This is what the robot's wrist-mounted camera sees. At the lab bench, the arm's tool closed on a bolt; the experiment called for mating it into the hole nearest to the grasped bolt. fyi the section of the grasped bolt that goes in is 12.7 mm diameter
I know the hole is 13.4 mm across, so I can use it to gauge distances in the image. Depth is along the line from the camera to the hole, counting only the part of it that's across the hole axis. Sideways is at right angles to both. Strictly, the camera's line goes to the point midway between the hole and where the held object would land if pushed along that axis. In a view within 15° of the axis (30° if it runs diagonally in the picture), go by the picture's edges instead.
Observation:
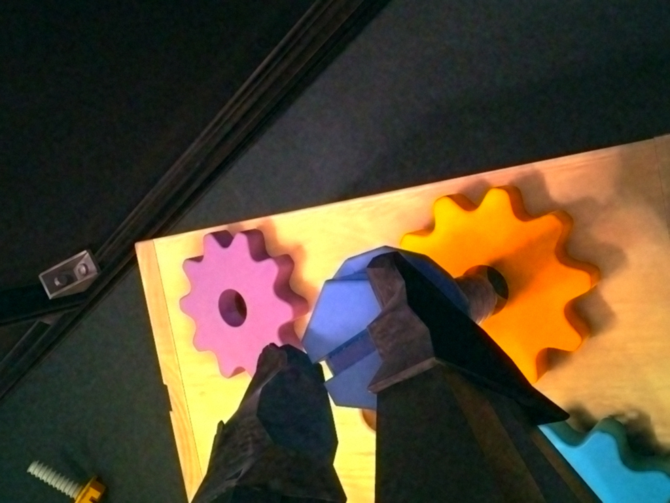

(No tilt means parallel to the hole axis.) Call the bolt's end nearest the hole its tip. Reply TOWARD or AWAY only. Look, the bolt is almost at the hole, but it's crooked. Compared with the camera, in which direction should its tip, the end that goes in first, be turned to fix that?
TOWARD
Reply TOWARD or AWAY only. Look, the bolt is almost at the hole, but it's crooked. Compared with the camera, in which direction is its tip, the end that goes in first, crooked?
AWAY
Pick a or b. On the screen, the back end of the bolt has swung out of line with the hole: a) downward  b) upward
b
